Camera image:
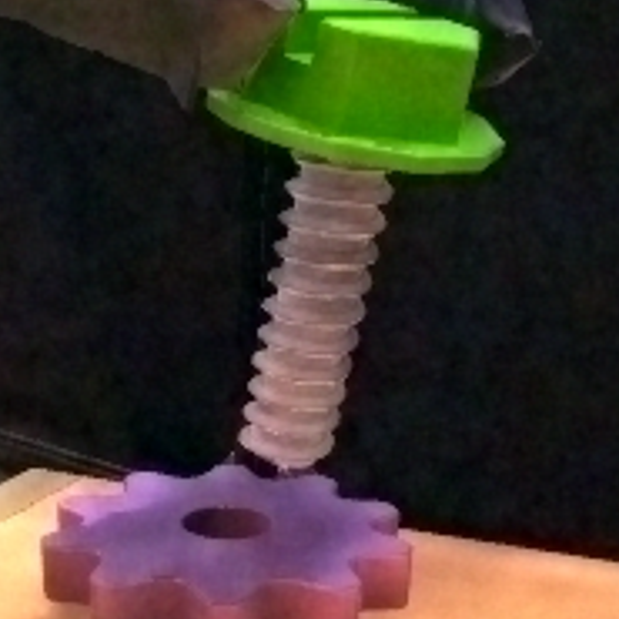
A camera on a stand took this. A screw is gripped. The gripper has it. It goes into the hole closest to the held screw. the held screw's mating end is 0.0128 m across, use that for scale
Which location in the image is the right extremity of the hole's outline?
[274, 523]

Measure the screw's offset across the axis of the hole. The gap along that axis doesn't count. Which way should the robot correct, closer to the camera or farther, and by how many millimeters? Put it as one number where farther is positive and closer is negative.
+5.2 mm

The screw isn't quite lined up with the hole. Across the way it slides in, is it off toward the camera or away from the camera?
toward

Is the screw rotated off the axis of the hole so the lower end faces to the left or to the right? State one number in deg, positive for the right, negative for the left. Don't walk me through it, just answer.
-8

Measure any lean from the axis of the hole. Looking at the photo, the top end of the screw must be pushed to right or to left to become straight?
left

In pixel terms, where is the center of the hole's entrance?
[227, 521]

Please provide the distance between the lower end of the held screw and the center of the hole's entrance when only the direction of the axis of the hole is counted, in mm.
12.8 mm

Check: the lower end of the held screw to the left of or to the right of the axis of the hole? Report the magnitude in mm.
Right, 6.9 mm

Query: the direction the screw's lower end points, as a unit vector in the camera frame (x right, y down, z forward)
[-0.16, 0.81, 0.56]

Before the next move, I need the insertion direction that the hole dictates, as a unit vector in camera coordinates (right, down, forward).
[-0.03, 0.96, 0.29]

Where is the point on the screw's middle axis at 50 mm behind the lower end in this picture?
[352, 90]

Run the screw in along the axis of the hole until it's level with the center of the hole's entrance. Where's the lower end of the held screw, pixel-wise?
[275, 536]

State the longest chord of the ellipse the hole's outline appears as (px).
91 px

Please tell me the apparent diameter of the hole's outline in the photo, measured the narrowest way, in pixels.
33 px

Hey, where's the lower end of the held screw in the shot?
[278, 449]

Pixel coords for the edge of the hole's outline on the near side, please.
[226, 539]

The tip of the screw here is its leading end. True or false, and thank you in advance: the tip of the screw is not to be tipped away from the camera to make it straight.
True

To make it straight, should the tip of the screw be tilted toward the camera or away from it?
The tip should be tilted 17° toward the camera.

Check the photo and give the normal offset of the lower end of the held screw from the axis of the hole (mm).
8.6 mm

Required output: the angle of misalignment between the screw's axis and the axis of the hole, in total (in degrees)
19 deg
